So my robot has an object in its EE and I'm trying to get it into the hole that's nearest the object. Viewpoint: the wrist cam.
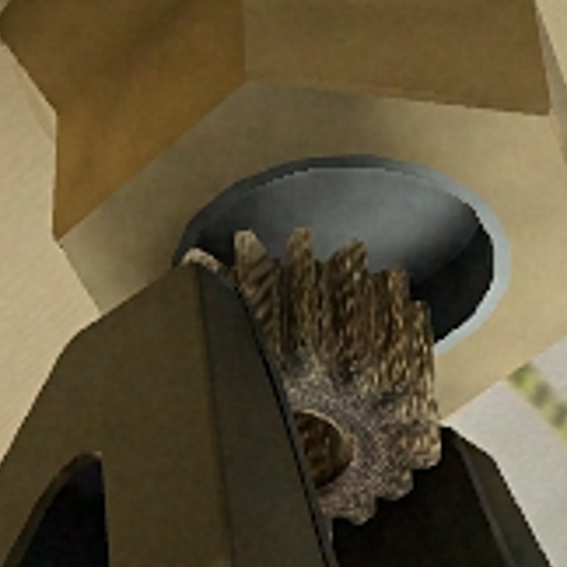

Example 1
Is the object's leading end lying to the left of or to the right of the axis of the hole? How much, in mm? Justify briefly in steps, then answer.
Leading end at [283, 335], hole at [341, 272]
Gap along the axis ≈ 2.8 mm
Pushed straight in, it lands at [281, 305]
Its miss has a component of 61.4 px to the left
Scale that way ≈ 14.07 px/mm
Offset = 61.4 / 14.07 = 4.4 mm
So: left, 4.4 mm

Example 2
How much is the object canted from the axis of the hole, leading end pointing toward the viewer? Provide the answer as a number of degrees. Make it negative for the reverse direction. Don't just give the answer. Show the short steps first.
Leading end at [283, 335]
10 mm back along its center line: [286, 442]
If it were straight, that would be at [288, 450]
The difference has a component of 7.9 px toward the viewer
At about 8.91 px/mm, that's 7.9 / 8.91 = 0.9 mm
Its tail end leans asin(0.9 / 10) = 5° that way, so its leading end points away from the viewer
So: -5

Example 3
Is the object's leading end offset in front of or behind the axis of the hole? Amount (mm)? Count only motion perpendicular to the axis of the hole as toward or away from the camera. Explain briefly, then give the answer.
Leading end at [283, 335], hole at [341, 272]
Gap along the axis ≈ 2.8 mm
Pushed straight in, it lands at [281, 305]
Its miss has a component of 29.9 px away from the viewer
Scale that way ≈ 9.14 px/mm
Offset = 29.9 / 9.14 = 3.3 mm
So: behind, 3.3 mm

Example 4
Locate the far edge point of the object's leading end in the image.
[289, 435]

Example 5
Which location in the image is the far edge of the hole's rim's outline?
[345, 368]

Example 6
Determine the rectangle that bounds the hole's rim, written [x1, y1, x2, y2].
[187, 166, 494, 368]

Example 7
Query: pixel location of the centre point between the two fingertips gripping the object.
[278, 397]

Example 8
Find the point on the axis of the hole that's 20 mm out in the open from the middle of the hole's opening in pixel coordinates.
[357, 507]
